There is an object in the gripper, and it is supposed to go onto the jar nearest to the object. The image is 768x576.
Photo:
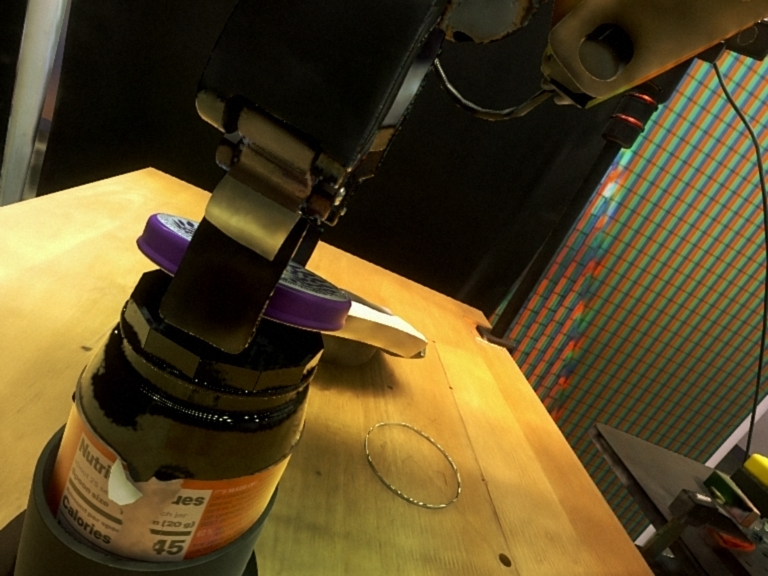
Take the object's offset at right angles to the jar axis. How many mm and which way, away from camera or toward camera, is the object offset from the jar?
2.8 mm away from the camera.

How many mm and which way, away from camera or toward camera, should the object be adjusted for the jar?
2.8 mm toward the camera.

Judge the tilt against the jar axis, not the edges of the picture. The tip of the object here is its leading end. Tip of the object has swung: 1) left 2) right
1

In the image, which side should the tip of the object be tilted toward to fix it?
Right

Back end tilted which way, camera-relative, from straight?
Away from the camera.

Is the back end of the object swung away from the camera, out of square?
Yes
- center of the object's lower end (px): (248, 284)
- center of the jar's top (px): (237, 310)
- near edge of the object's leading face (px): (240, 308)
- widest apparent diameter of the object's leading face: 225 px
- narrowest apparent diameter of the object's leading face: 42 px
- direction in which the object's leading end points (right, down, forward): [-0.43, 0.90, 0.07]
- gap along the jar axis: 8.7 mm
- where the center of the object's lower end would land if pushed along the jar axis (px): (238, 307)
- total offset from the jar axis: 2.8 mm
